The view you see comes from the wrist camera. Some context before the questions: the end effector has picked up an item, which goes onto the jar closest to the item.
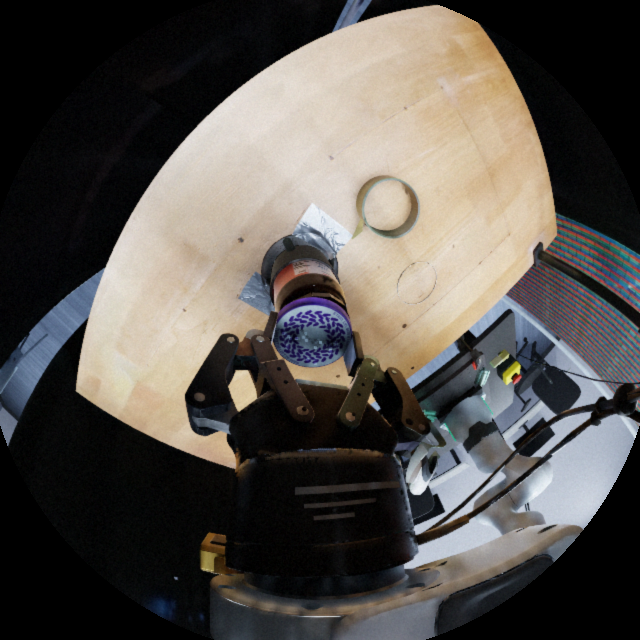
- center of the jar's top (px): x=317, y=326
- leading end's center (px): x=312, y=332
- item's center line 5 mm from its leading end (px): x=312, y=336
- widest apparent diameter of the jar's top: 68 px
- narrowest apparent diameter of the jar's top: 55 px
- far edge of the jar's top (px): x=324, y=351
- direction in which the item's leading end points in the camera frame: [-0.05, -0.54, 0.84]
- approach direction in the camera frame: [-0.19, -0.54, 0.82]
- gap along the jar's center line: 8 mm
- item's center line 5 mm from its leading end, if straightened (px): x=313, y=336
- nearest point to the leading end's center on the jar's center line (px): x=318, y=331
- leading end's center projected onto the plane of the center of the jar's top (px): x=310, y=327
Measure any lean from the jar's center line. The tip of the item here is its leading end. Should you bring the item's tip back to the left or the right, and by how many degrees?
The left, 7.7°
